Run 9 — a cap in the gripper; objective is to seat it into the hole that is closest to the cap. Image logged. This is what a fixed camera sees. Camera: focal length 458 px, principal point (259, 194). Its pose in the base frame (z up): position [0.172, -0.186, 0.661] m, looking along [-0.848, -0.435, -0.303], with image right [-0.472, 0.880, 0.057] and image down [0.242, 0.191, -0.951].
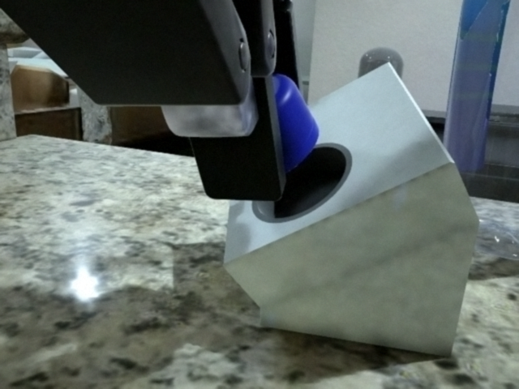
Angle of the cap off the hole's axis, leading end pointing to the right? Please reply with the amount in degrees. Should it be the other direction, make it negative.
-3

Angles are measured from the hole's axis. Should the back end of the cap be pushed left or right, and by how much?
Left, 3°

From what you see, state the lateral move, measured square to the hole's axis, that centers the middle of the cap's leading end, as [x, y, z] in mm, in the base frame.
[-1.6, 0.5, 1.2]

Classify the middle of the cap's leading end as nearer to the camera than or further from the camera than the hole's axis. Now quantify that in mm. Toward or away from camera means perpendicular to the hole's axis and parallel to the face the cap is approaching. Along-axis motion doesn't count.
Nearer, 1.0 mm

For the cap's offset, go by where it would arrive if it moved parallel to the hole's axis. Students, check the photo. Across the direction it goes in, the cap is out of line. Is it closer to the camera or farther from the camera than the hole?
Closer

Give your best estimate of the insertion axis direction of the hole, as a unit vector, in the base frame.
[-0.49, 0.38, -0.78]

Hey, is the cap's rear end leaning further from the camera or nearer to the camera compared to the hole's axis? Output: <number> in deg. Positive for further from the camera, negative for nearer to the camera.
-3

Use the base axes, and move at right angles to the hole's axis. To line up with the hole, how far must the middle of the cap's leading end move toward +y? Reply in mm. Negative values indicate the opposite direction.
+0.5

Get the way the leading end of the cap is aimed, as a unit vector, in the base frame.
[-0.51, 0.30, -0.81]

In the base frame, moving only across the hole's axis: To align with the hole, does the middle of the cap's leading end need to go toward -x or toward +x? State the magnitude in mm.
-x, 1.6 mm
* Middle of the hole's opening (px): (299, 180)
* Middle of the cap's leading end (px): (272, 150)
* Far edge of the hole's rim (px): (286, 161)
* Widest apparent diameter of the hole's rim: 101 px
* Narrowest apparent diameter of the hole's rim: 52 px
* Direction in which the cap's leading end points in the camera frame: [0.46, 0.70, 0.55]
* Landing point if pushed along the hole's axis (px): (295, 185)
